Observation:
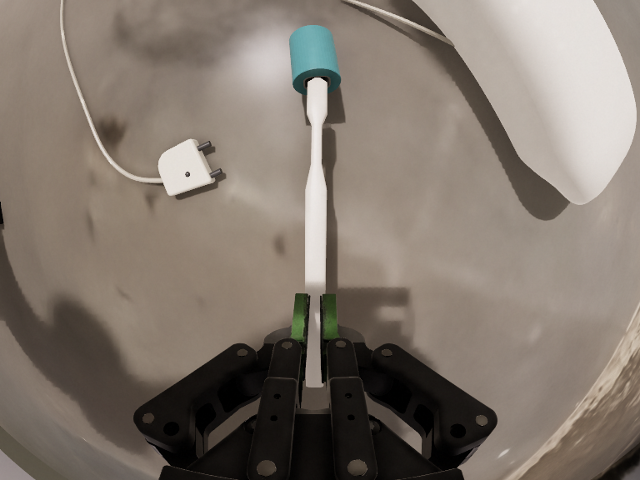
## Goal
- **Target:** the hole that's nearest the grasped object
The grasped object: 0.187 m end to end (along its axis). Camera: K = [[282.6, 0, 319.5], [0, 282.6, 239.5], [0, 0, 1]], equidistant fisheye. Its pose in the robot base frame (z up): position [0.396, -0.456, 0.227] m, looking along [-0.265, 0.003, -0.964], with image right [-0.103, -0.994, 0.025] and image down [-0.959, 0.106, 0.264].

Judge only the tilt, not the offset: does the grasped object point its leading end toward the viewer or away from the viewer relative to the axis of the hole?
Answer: Toward
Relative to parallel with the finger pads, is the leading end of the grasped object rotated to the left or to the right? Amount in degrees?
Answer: 0.6 degrees right
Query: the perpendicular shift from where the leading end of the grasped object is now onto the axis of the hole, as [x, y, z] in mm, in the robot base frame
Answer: [-2.4, 0.2, -6.6]
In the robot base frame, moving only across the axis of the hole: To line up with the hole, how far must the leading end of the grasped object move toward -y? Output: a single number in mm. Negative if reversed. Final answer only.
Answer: -0.2
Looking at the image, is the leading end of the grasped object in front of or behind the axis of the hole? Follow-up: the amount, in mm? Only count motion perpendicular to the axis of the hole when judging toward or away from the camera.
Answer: 7.1 mm in front
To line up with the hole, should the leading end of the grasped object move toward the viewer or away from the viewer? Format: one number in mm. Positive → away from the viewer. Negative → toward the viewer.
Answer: 7.1
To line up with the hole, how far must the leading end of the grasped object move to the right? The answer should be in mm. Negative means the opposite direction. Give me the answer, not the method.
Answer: -0.6
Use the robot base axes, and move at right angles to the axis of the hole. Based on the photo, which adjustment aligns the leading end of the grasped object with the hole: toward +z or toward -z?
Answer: -z
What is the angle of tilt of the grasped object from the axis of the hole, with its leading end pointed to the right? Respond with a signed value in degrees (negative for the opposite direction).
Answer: 7.1
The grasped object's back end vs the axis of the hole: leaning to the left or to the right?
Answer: Left
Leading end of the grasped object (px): (317, 78)
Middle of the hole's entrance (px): (317, 83)
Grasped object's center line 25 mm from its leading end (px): (316, 114)
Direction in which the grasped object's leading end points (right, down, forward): [0.01, -1.00, -0.04]
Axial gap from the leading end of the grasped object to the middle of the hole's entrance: 2.0 mm
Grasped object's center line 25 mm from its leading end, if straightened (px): (322, 112)
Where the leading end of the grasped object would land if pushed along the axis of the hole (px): (317, 76)
